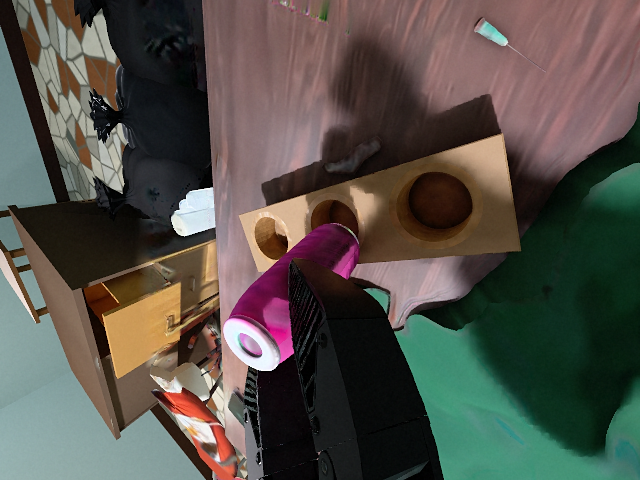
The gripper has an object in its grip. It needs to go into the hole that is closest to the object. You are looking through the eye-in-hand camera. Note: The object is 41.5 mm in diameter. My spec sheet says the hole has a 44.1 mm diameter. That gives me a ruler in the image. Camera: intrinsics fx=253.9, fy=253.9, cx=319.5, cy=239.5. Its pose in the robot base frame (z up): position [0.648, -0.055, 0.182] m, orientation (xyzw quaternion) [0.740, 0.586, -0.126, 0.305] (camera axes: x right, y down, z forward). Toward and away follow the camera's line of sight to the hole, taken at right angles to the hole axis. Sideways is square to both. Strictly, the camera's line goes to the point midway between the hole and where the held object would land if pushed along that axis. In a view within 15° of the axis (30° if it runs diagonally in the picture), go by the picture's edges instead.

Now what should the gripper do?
Swing the object's back end 8.9 deg toward the top of the picture and 2.5 deg away from the viewer, pivoting on its leading end. Move the object 13.7 mm toward the top of the picture. Then guide it straight in.

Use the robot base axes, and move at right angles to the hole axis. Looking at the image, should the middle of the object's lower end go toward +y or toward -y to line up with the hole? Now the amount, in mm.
-y, 4.4 mm

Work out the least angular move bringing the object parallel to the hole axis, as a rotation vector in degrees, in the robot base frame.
[5, -8, 0]

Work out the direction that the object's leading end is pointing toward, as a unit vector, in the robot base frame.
[-0.13, -0.09, -0.99]

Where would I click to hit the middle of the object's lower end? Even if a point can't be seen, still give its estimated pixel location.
(336, 245)

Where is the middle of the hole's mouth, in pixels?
(333, 226)

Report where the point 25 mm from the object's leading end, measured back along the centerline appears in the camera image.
(323, 260)

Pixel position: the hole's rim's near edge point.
(354, 214)

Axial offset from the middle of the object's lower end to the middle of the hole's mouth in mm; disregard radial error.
8.7 mm
